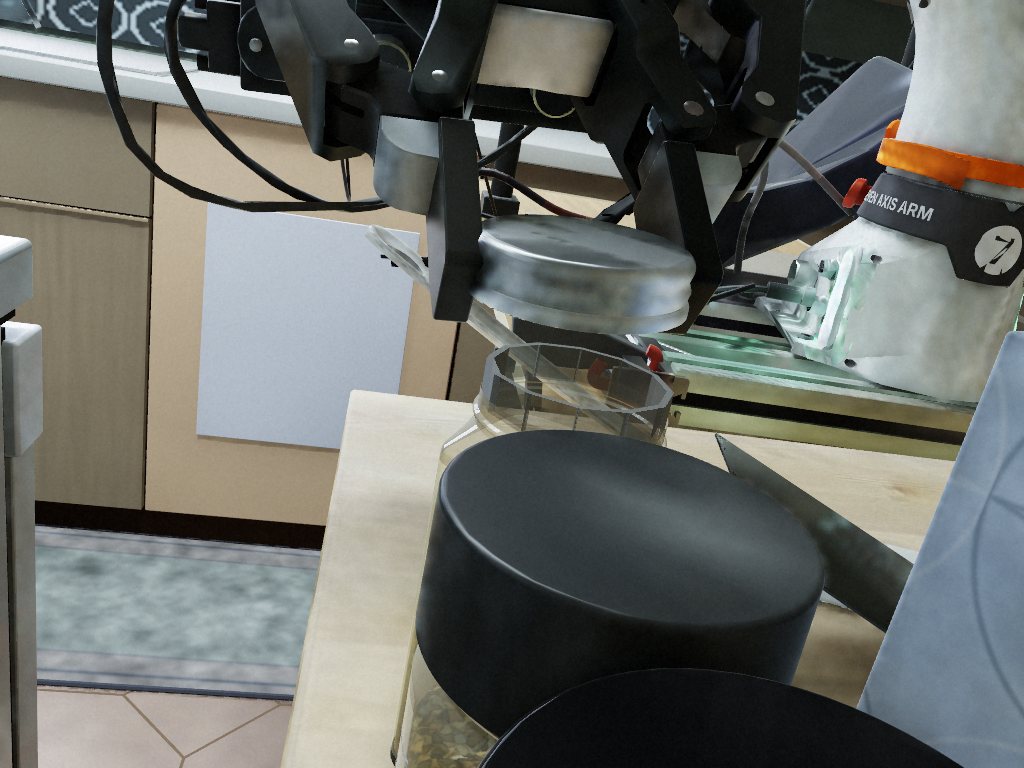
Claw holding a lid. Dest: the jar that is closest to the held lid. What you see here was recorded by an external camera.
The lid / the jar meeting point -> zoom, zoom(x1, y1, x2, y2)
zoom(360, 110, 740, 490)
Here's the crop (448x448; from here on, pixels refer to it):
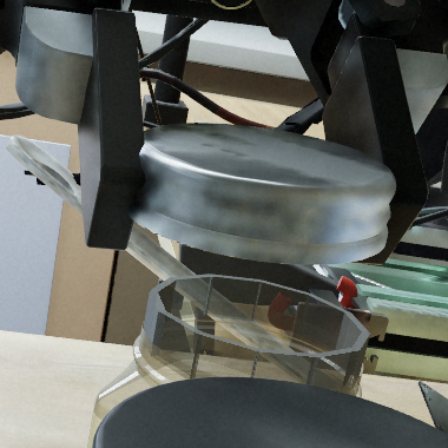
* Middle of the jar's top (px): [258, 311]
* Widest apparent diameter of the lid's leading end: 266 px
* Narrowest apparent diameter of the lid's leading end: 73 px
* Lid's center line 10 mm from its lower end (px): [263, 161]
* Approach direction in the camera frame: [-0.17, 0.93, 0.34]
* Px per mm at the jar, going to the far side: 1.8
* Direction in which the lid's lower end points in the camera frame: [-0.12, 0.92, 0.38]
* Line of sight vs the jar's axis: 72°
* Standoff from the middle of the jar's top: 15.4 mm
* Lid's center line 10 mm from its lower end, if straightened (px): [265, 161]
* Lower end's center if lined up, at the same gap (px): [277, 225]
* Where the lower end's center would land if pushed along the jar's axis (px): [236, 305]
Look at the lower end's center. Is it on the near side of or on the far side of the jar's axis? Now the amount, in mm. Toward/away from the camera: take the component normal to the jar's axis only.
1.0 mm to the far side
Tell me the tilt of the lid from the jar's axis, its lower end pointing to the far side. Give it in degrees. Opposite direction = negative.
3
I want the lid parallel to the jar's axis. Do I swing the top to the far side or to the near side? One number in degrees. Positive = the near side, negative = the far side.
-3
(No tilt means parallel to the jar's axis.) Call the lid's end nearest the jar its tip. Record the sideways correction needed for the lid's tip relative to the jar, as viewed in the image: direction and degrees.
Left, 2°
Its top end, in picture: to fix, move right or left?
right
